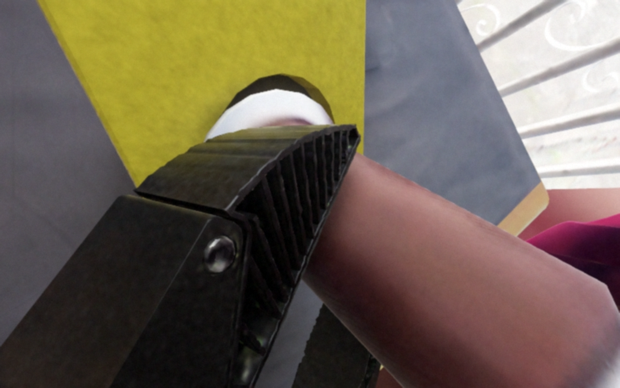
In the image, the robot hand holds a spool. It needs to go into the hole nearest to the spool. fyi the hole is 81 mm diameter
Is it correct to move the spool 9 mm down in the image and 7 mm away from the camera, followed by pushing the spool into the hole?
Not yet. That move goes the wrong way. Swing the spool's back end 6.6° up in the image, pivoting on its leading end. Move the spool 9 mm up in the image and 7 mm away from the camera. Then slide it straight in.
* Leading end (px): (275, 170)
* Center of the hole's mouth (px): (284, 156)
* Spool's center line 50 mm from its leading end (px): (341, 221)
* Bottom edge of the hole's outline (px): (253, 223)
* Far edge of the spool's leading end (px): (321, 190)
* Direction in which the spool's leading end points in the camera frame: [-0.59, -0.45, 0.67]
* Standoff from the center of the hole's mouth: 7 mm
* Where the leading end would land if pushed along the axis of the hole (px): (267, 166)
